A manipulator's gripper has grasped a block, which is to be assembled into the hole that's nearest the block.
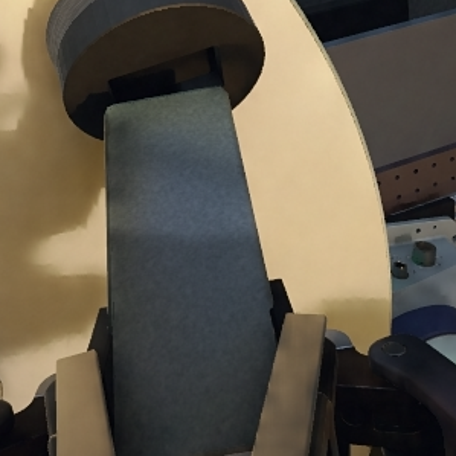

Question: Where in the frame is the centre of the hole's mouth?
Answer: (168, 84)

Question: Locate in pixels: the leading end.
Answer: (170, 115)

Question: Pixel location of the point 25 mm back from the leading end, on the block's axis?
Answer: (176, 164)

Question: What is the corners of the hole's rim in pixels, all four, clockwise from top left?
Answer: (105, 81), (218, 44), (224, 86), (121, 120)

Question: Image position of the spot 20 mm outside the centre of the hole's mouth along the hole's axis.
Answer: (180, 118)

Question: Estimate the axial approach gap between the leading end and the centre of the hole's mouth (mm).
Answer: 22.4

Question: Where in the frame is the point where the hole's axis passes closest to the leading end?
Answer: (181, 122)

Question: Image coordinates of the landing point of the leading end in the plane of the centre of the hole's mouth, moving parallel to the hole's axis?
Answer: (156, 76)

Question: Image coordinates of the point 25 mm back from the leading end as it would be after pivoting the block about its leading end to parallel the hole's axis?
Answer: (187, 165)

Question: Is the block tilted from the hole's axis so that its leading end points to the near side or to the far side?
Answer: far side

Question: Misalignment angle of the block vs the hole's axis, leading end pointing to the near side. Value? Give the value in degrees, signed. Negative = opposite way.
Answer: -7

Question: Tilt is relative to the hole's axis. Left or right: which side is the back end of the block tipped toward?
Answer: Left

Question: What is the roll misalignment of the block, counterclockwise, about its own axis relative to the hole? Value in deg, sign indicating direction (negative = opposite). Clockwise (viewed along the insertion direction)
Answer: -2

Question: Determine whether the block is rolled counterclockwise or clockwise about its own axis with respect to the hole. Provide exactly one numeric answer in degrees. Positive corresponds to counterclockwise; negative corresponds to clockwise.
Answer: -2

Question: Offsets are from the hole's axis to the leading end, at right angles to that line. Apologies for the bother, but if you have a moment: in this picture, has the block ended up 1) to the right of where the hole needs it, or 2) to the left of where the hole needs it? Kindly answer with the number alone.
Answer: 2

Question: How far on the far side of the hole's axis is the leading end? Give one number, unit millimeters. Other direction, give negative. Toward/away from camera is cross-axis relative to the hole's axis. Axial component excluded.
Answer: -7.8

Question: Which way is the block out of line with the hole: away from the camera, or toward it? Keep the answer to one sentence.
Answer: It is out of line toward the camera.
